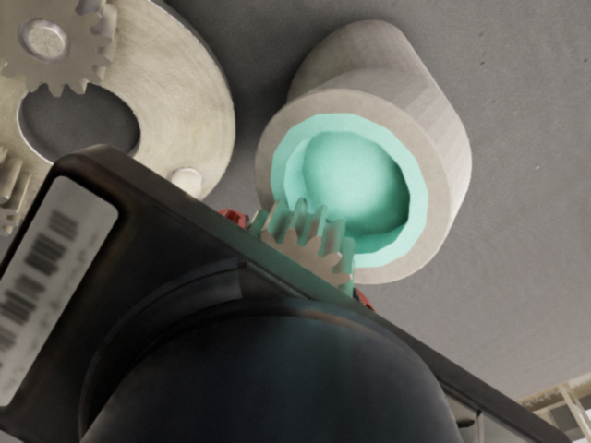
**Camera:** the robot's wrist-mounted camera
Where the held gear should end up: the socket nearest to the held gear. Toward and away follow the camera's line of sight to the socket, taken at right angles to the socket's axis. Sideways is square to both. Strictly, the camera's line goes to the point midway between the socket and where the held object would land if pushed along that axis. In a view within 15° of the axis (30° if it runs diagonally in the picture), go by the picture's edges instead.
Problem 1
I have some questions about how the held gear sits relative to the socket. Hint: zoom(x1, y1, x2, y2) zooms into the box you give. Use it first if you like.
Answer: zoom(200, 30, 540, 370)
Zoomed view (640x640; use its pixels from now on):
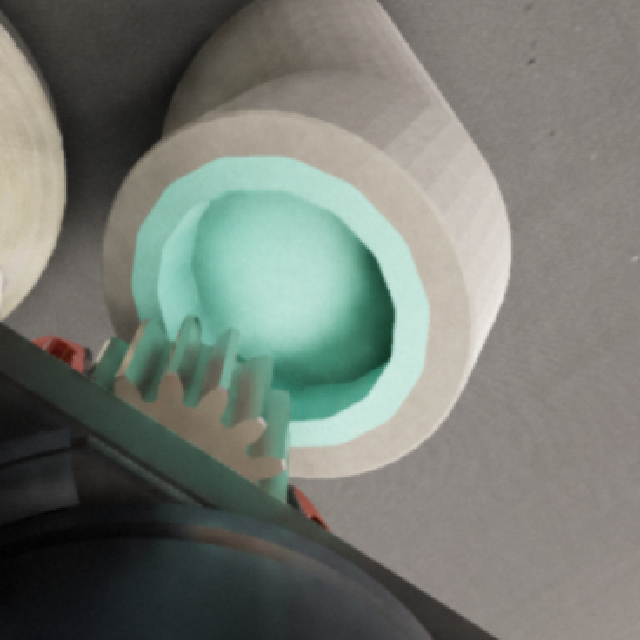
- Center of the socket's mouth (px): [269, 311]
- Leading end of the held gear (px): [184, 412]
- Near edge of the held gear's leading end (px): [248, 335]
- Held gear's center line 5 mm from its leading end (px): [181, 425]
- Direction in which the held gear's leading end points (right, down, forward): [0.14, -0.42, 0.90]
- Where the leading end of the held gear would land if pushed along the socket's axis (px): [206, 389]
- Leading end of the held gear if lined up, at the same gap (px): [248, 333]
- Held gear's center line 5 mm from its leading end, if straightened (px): [173, 425]

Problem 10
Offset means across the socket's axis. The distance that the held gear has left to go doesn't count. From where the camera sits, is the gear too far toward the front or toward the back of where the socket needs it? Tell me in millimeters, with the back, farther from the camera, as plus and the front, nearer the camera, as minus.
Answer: +24.8 mm

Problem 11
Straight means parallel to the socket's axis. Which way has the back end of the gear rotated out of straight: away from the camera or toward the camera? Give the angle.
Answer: Toward the camera, 16°

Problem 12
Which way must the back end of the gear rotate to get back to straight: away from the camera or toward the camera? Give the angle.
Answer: Away from the camera, 16°

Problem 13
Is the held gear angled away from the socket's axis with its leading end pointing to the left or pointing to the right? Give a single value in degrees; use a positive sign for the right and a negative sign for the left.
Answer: -13

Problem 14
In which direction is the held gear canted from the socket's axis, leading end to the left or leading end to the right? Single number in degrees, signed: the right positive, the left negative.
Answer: -13
